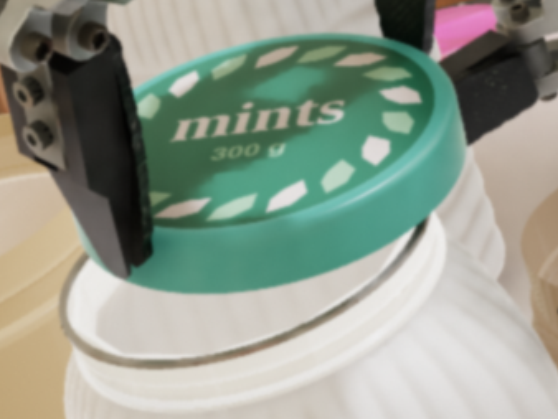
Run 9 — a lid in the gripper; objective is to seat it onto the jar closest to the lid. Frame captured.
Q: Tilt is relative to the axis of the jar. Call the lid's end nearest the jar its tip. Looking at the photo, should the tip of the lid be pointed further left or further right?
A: It should be pointed further right.

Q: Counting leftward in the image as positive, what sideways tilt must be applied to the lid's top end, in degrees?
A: 5°

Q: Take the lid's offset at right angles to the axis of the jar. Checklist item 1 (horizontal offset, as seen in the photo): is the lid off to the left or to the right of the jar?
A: Right

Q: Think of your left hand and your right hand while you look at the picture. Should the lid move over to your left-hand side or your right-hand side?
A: It should move over to the left-hand side.

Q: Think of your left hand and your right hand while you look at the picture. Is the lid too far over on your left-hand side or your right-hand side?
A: It's too far over on the right-hand side.

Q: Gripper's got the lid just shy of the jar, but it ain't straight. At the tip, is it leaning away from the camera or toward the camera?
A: Away

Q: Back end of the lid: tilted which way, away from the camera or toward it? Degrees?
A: Toward the camera, 4°

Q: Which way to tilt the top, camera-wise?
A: Away from the camera.

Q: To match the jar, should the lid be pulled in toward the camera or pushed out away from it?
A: Pulled in

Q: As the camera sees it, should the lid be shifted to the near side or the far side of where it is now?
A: the near side
